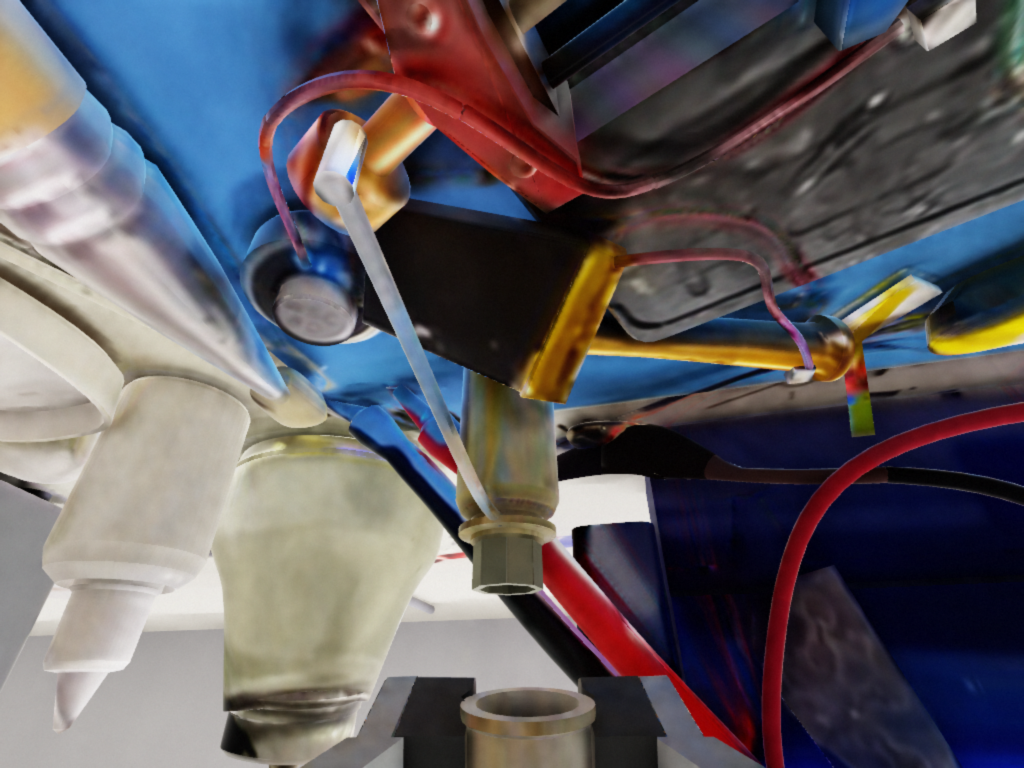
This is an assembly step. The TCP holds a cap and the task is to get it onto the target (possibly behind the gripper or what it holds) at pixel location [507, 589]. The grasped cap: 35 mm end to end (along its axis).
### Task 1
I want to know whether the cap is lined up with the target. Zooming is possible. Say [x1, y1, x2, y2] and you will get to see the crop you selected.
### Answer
[350, 418, 700, 768]
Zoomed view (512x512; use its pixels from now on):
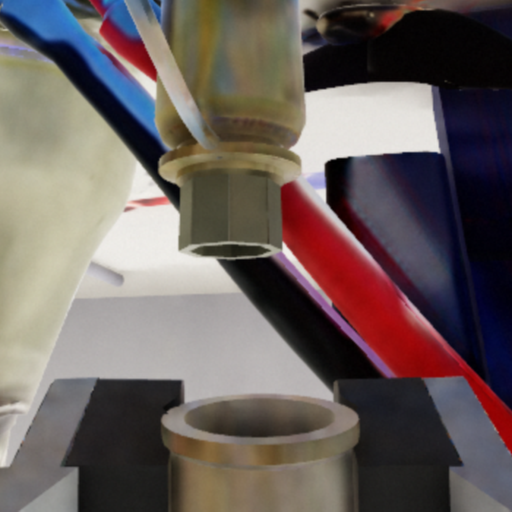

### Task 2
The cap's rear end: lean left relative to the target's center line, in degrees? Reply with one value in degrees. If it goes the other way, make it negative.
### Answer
0

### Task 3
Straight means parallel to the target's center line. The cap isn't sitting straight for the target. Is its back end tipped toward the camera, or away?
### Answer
Away

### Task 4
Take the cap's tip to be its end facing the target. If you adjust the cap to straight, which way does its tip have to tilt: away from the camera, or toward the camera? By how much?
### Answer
Away from the camera, 10 degrees

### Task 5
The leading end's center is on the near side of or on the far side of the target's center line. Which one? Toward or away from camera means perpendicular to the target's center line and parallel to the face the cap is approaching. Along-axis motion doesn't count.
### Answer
Near side

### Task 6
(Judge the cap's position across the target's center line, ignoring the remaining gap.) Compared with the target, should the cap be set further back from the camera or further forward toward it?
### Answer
Further back

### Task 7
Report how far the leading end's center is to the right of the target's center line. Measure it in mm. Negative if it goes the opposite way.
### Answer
3.2

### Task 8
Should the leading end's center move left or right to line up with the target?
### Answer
Left

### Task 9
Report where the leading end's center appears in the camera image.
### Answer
(259, 415)

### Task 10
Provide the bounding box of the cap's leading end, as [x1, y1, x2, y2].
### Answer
[161, 393, 358, 444]

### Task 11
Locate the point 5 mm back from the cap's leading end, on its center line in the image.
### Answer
(260, 476)

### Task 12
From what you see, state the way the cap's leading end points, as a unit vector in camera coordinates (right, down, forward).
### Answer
[-0.01, -0.93, 0.38]

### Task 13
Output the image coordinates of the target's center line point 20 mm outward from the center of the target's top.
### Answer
(230, 437)

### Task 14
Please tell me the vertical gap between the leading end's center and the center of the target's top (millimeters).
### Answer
17.5 mm

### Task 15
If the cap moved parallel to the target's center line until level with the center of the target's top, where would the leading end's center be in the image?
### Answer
(256, 230)

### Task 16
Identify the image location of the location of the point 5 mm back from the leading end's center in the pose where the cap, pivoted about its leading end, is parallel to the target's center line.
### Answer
(260, 478)

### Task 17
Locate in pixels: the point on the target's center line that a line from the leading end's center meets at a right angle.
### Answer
(230, 411)
